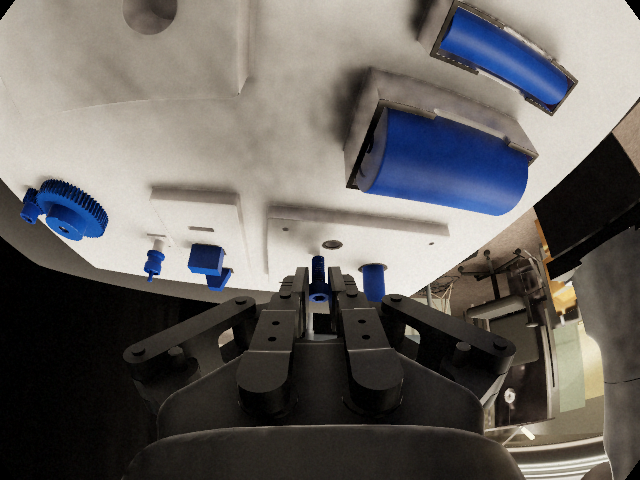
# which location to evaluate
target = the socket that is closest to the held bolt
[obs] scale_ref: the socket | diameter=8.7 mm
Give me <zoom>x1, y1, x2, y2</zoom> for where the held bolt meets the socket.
<zoom>270, 210, 370, 310</zoom>
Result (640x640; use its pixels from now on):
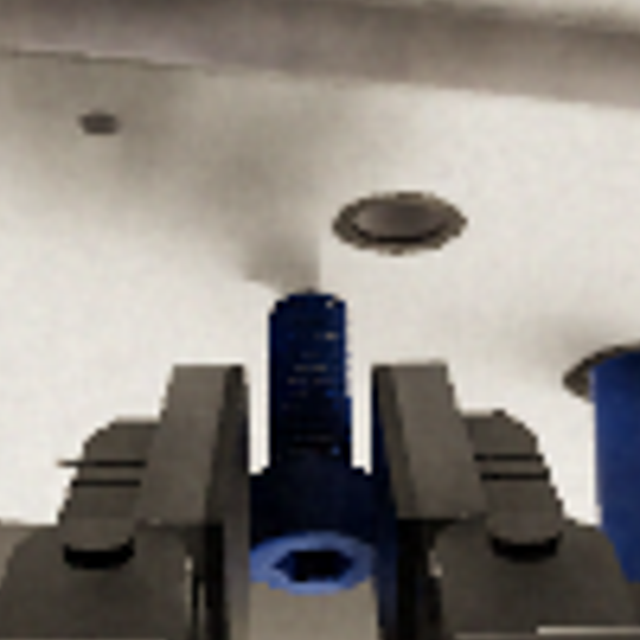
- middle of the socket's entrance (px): (399, 224)
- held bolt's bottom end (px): (307, 311)
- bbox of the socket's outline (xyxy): [352, 203, 446, 245]
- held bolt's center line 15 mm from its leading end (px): (310, 439)
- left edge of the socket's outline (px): (352, 224)
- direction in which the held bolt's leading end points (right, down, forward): [-0.02, -0.78, 0.63]
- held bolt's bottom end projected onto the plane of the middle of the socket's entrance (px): (308, 281)
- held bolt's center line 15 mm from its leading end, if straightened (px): (305, 452)

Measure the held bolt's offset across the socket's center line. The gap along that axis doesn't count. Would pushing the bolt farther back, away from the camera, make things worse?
Yes

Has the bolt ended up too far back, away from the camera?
Yes

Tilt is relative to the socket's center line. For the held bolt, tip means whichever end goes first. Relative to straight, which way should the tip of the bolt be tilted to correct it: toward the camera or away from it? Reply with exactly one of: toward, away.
toward

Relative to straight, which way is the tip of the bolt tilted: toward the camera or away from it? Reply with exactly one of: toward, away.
away

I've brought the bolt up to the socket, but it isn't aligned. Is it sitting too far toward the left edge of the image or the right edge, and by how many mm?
The left edge, 9 mm

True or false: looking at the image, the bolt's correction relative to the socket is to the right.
True
